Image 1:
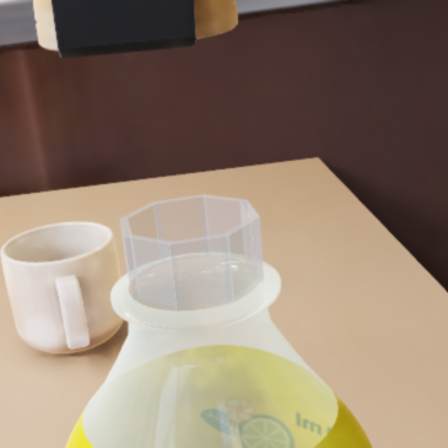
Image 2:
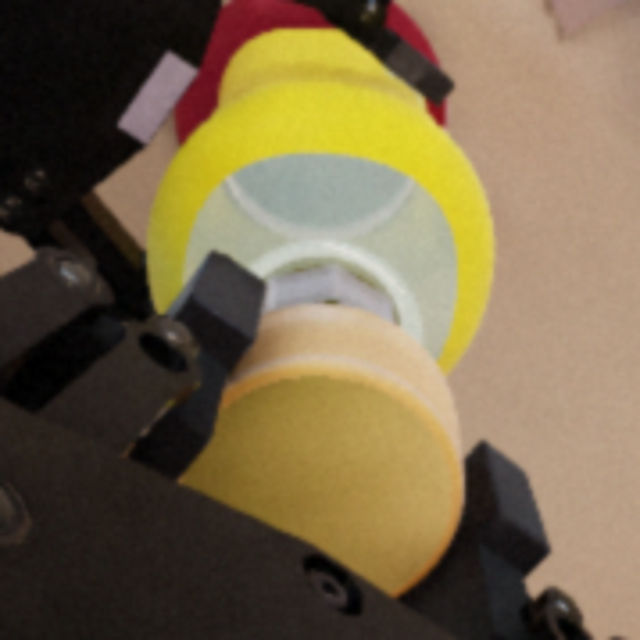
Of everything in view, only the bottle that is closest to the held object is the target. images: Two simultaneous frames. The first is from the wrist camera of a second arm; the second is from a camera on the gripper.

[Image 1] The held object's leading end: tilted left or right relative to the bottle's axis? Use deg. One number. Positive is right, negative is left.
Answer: -1
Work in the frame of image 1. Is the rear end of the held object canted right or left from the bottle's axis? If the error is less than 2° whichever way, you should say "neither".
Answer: neither
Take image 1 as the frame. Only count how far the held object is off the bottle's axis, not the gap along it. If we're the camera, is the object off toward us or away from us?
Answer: toward us
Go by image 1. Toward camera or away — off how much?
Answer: 3.7 mm toward the camera.
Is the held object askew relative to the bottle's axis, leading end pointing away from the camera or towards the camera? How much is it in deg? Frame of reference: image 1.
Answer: 0°
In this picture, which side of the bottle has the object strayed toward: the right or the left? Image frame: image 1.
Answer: It has strayed toward the left.
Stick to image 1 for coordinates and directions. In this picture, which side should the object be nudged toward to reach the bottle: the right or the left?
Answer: It should be nudged toward the right.
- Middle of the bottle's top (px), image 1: (188, 217)
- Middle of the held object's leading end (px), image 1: (138, 35)
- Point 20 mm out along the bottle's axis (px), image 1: (176, 106)
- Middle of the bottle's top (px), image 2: (319, 374)
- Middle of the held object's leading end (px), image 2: (319, 431)
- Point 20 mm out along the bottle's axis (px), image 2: (318, 433)
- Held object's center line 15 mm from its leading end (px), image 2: (316, 494)
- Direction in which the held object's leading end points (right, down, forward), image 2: [0.09, -0.40, 0.91]
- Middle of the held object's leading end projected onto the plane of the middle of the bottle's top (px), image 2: (320, 335)
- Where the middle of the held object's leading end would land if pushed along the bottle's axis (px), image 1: (162, 227)
